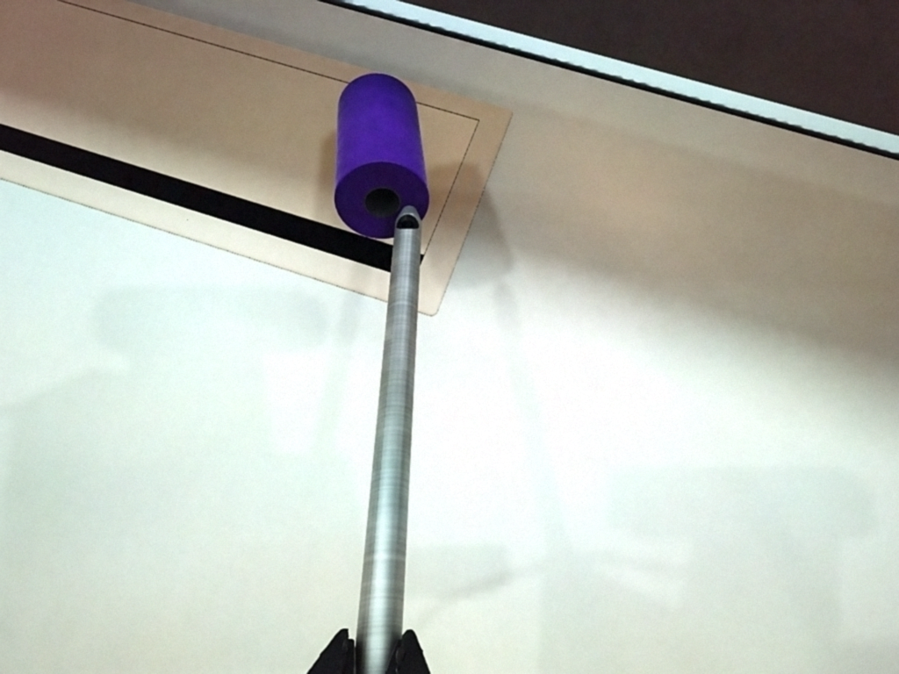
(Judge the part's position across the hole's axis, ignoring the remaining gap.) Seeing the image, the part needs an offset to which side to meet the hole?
The left

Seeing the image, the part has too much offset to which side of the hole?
The right

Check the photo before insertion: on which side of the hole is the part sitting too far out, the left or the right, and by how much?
The right, 8.1 mm

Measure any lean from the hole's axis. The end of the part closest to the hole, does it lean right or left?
It leans right.

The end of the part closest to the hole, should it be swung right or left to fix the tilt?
It should be swung left.

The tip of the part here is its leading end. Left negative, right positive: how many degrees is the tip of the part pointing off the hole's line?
6°
